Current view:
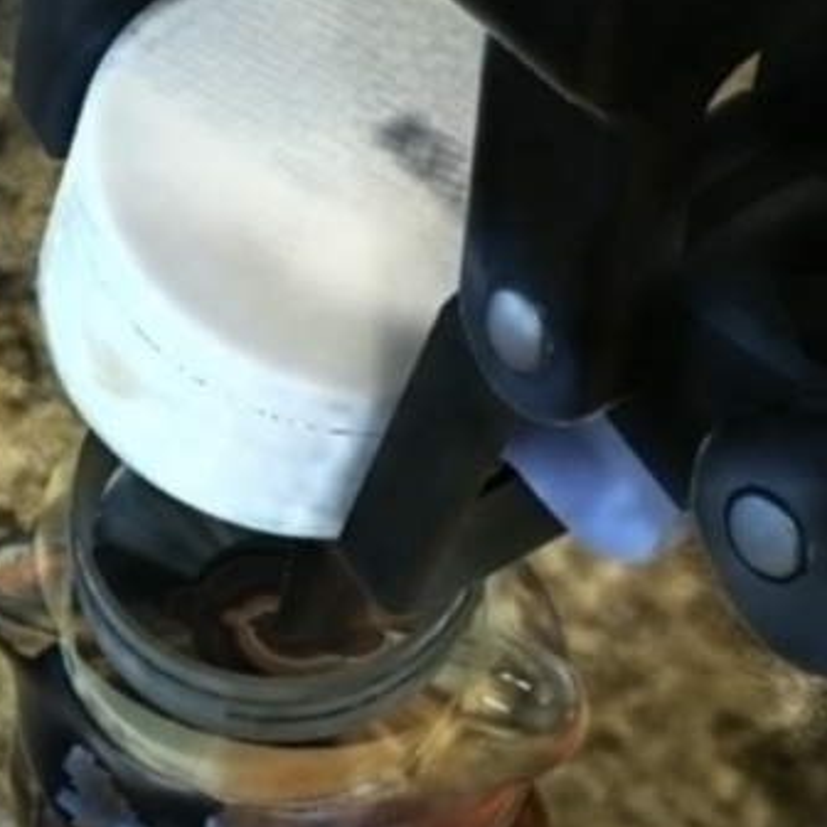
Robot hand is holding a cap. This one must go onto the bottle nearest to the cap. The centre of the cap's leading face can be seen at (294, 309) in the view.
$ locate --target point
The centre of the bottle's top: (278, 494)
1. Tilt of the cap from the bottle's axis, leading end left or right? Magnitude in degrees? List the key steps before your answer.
Leading end at (294, 309)
10 mm back along its center line: (325, 235)
If it were straight, that would be at (295, 240)
The difference has a component of 29.4 px right
At about 13.48 px/mm, that's 29.4 / 13.48 = 2.2 mm
Its top leans asin(2.2 / 10) = 13° that way, so its leading end points left
Final answer: Left, 13°
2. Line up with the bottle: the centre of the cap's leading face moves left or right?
Left
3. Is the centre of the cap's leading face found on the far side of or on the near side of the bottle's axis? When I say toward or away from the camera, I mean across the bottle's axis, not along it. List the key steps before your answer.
Leading end at (294, 309), bottle at (278, 494)
Gap along the axis ≈ 7.6 mm
Pushed straight on, it lands at (293, 357)
Its miss has a component of 137.3 px to the far side
Scale that way ≈ 10.99 px/mm
Offset = 137.3 / 10.99 = 12.5 mm
Final answer: Far side
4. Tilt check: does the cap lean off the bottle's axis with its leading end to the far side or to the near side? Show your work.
Leading end at (294, 309)
10 mm back along its center line: (325, 235)
If it were straight, that would be at (295, 240)
The difference has a component of 7.0 px to the far side
At about 11.44 px/mm, that's 7.0 / 11.44 = 0.6 mm
Its top leans asin(0.6 / 10) = 3° that way, so its leading end points to the near side
Final answer: Near side
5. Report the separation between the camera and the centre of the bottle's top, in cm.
17.8 cm
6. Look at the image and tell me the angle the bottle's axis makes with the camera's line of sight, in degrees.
26°
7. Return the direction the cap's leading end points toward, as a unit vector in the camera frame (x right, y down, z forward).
[-0.13, 0.44, 0.89]
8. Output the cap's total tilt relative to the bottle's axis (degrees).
13°
